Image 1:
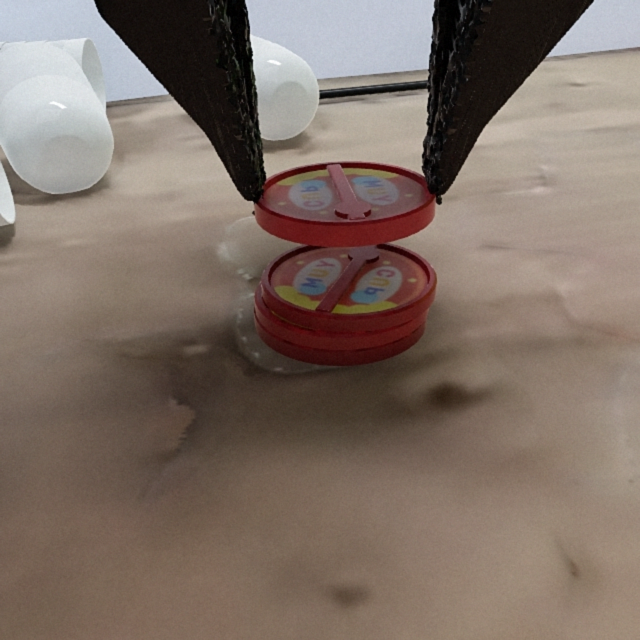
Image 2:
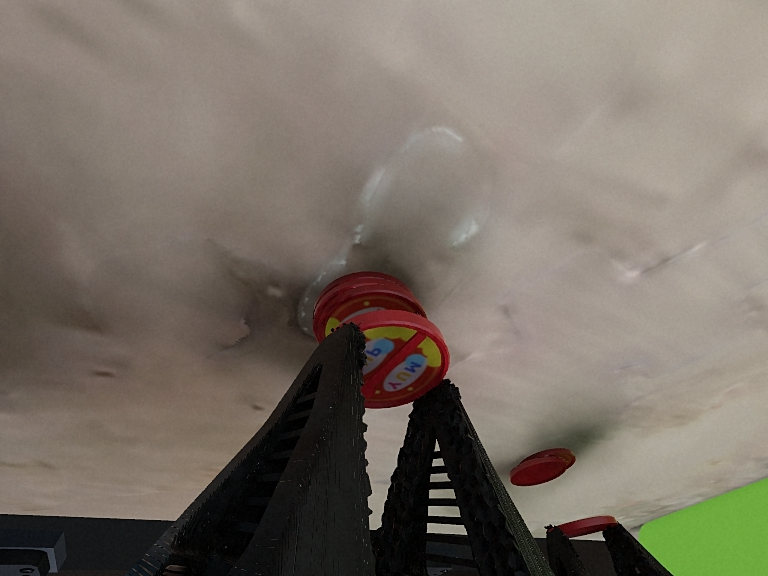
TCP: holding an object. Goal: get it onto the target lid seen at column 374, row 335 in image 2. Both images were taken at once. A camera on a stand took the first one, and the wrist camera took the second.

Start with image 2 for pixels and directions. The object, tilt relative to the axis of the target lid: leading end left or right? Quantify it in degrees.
0°
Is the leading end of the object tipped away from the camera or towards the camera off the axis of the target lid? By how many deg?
Away, 1°
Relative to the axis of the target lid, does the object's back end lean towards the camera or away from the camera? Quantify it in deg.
Towards, 1°
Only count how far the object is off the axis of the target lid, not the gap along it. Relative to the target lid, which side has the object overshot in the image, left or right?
Right
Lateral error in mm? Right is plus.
3.0 mm
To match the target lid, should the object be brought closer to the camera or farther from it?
Farther
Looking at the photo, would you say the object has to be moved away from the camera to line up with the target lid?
Yes
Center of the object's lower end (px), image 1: (344, 210)
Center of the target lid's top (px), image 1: (348, 273)
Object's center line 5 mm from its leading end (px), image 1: (344, 193)
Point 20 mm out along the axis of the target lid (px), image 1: (348, 207)
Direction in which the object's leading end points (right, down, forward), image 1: [0.03, 0.87, 0.50]
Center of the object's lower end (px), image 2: (383, 358)
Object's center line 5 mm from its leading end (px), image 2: (385, 368)
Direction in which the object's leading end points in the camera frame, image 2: [-0.10, -0.58, 0.81]
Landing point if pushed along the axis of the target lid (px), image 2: (380, 328)
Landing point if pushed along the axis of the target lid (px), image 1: (344, 266)
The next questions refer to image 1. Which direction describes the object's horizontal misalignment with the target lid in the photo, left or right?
Left
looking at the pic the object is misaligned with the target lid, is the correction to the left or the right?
to the right
